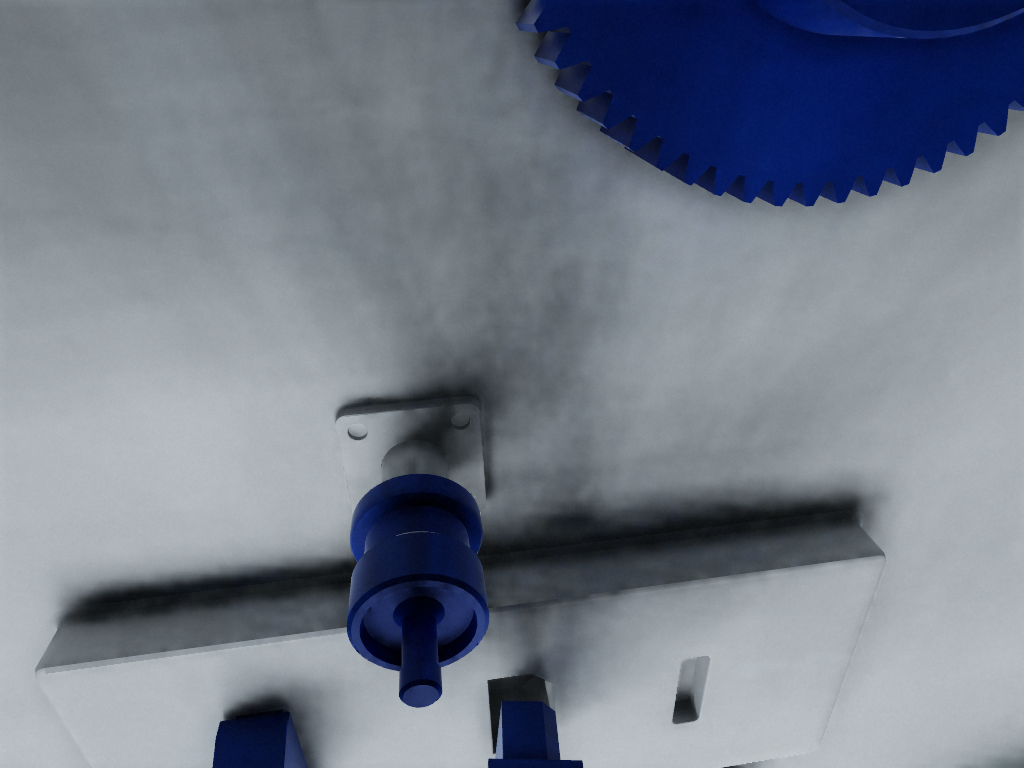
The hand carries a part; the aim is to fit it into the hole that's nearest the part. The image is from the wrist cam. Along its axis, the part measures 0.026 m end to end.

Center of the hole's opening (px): (520, 713)
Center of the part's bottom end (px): (524, 739)
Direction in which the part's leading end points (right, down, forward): [-0.03, -0.43, 0.90]
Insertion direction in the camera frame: [-0.14, -0.49, 0.86]
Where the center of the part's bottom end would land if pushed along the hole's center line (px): (520, 716)
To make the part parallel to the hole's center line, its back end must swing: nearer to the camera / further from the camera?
Further
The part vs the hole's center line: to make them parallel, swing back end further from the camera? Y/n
Yes
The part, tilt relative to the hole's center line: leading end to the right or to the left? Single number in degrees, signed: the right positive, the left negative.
6
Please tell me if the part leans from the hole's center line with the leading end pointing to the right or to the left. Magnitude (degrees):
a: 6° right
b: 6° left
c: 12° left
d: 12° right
a
